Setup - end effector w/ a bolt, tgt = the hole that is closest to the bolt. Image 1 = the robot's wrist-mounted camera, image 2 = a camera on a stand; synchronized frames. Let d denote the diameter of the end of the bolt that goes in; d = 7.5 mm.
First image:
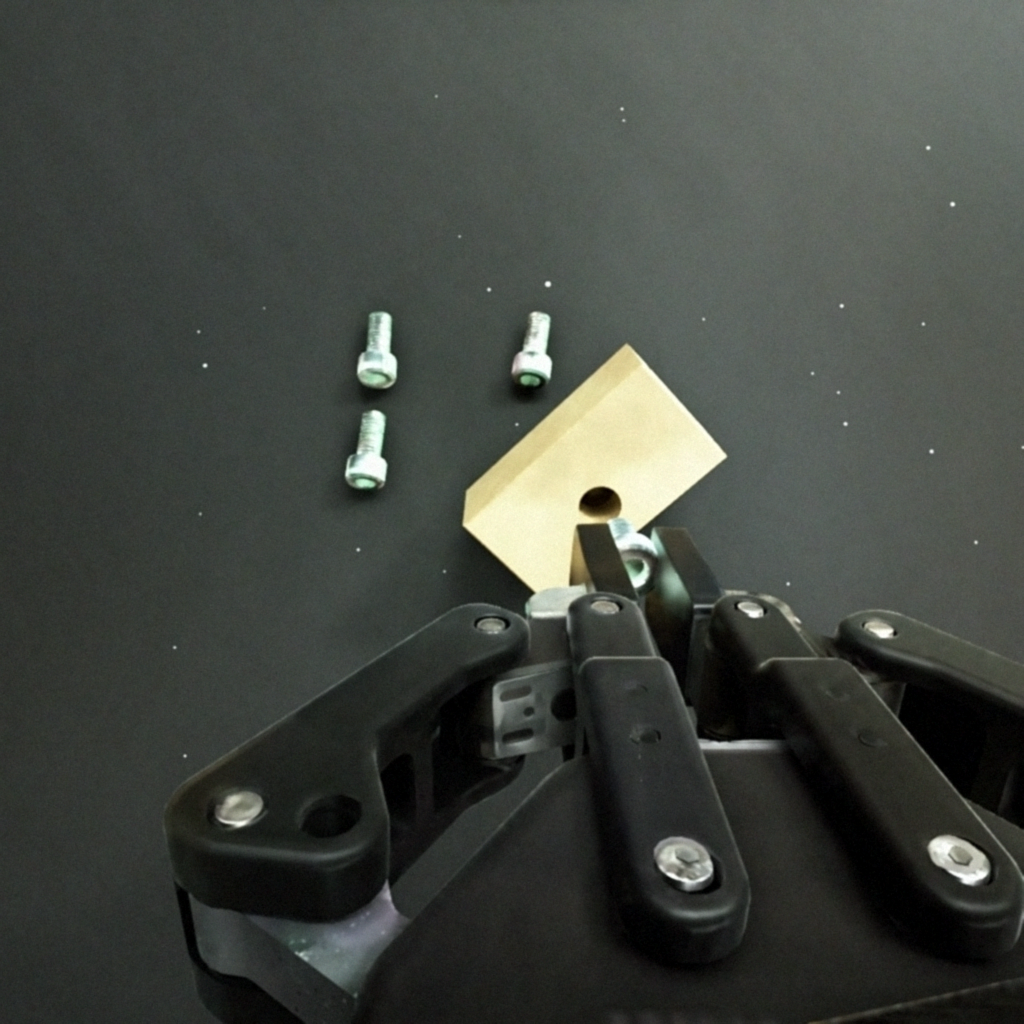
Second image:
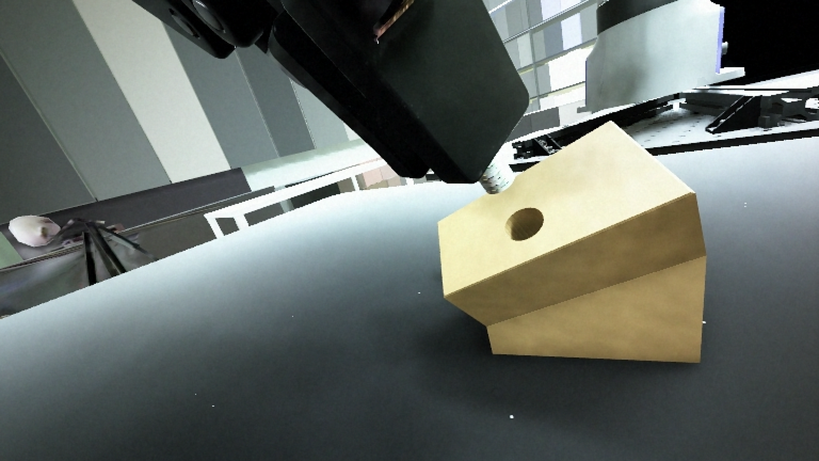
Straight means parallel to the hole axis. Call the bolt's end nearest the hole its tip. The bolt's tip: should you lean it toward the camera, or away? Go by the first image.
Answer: toward

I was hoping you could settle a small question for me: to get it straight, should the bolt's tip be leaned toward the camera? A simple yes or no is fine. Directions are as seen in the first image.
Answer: Yes

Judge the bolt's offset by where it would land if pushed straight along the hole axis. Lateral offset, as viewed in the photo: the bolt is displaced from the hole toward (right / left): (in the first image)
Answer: Right
